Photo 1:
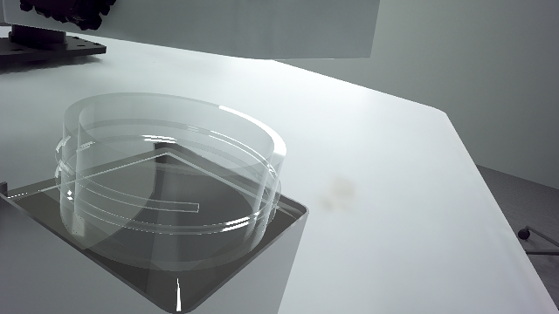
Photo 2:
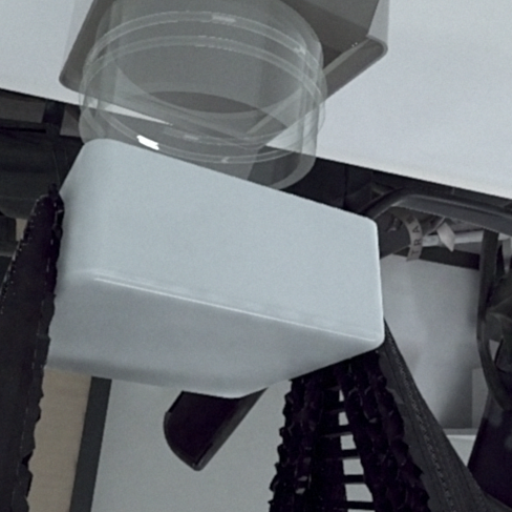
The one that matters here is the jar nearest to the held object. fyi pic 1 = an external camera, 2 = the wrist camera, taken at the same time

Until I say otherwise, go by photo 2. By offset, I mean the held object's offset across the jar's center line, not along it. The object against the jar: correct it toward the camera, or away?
toward the camera
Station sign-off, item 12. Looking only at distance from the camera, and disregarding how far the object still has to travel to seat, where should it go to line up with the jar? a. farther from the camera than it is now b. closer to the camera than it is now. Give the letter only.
b
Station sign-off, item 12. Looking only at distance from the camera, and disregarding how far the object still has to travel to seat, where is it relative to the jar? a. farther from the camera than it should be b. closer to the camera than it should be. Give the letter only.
a
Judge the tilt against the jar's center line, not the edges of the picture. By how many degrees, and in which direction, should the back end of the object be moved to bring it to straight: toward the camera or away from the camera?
8°, away from the camera
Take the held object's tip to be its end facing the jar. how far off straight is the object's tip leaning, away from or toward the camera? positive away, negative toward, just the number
+8°
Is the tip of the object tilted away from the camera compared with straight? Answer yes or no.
yes
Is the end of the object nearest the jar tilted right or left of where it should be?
left
